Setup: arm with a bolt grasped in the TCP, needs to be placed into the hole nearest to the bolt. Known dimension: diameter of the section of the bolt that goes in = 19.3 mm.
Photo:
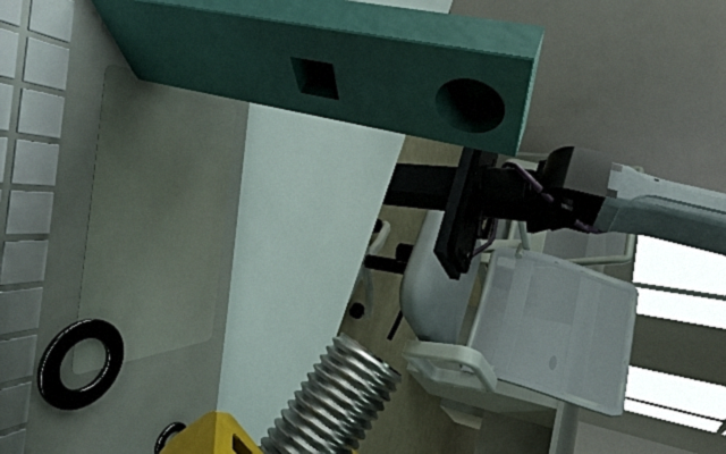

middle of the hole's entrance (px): [469, 107]
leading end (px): [372, 353]
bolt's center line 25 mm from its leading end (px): [309, 446]
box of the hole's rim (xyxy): [435, 78, 504, 133]
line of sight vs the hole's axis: 45 degrees
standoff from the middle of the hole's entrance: 8.54 cm
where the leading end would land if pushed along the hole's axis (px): [469, 108]
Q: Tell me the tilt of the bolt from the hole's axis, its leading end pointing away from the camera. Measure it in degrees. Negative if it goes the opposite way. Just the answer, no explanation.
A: -16
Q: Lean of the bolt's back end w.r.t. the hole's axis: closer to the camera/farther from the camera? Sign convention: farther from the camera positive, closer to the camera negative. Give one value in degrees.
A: +16
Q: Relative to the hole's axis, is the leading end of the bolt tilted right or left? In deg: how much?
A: right, 13 degrees
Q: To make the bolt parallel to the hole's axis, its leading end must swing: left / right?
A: left
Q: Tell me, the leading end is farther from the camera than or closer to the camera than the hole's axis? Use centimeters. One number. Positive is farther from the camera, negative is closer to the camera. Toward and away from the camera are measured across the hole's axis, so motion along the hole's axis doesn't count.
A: +0.06
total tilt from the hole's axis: 21 degrees
